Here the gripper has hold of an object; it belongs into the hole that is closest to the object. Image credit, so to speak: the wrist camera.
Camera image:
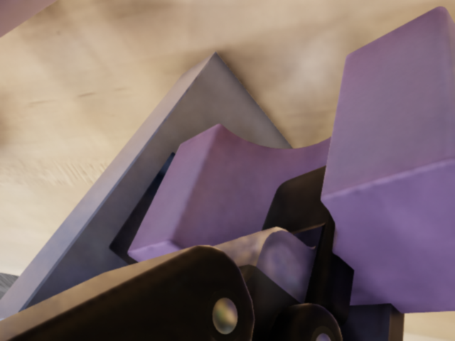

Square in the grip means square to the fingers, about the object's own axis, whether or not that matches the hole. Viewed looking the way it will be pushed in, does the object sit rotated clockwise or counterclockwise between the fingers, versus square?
counterclockwise

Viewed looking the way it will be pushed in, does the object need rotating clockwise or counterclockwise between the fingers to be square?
clockwise

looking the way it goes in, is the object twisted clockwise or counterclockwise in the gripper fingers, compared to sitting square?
counterclockwise

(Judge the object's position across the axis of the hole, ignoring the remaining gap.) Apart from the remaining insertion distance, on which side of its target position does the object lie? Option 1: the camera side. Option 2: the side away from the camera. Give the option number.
1

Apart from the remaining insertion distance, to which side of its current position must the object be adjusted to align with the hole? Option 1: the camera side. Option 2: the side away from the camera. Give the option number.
2

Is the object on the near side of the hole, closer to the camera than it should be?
Yes

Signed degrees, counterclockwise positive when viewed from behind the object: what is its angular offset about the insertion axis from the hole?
+6

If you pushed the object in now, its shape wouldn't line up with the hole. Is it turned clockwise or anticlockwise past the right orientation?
It's turned anticlockwise past it.

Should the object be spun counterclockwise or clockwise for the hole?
Clockwise
